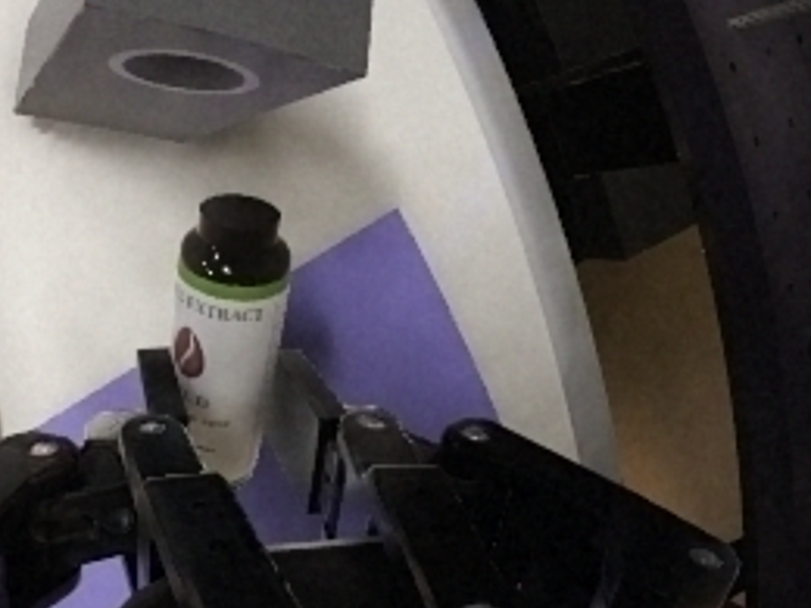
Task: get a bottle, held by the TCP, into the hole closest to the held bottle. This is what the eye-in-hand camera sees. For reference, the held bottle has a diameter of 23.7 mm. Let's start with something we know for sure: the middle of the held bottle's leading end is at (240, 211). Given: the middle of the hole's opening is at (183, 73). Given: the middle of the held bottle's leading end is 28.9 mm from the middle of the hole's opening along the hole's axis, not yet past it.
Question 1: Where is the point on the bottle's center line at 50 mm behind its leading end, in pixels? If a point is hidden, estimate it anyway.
(216, 406)

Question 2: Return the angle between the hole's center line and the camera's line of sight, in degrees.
74°

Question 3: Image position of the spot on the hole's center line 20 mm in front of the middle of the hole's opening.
(171, 163)

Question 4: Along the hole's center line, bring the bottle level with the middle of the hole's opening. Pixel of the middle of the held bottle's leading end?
(257, 70)

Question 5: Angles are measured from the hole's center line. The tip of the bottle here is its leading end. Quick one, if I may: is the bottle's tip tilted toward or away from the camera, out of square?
Toward

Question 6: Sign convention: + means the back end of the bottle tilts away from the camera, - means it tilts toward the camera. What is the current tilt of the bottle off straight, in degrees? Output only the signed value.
+31

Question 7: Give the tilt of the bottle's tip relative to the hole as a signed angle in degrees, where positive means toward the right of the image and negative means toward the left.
-3°

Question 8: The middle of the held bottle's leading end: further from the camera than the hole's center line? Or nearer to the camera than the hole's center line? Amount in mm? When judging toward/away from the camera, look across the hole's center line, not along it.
Can't tell exactly from this view: probably between 15 mm nearer and 4 mm nearer. I'd look again from closer, or from another side.

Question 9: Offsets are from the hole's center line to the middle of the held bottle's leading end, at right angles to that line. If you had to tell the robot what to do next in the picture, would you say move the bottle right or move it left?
I'd say move it left.

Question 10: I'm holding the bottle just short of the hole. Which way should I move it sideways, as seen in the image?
Left.
